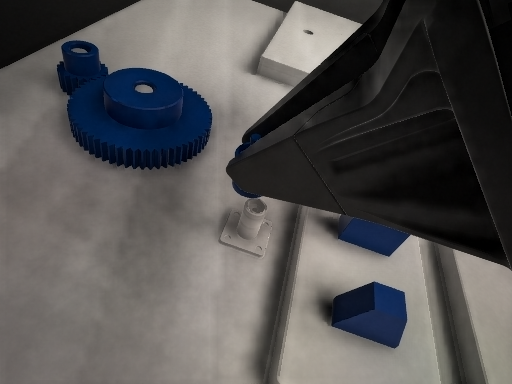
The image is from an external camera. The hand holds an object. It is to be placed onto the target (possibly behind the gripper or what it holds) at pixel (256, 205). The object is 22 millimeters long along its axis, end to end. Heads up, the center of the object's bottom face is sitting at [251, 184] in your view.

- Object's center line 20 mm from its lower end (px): [255, 140]
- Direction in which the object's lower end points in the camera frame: [-0.08, 0.68, 0.73]
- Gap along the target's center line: 3 mm
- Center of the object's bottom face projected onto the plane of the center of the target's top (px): [249, 190]
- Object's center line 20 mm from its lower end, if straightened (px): [265, 141]
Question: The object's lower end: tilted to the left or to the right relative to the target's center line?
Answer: Right
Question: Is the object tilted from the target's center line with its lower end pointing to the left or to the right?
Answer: Right
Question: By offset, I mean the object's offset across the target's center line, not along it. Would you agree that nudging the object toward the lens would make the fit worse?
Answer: No
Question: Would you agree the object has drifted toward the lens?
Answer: No
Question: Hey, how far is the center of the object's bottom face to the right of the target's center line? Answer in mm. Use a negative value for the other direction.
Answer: -4
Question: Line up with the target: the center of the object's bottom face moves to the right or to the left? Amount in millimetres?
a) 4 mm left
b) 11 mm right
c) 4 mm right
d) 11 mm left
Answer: c
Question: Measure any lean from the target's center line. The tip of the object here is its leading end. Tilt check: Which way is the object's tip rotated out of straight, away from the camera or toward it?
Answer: The tip is rotated 3° away from the camera.
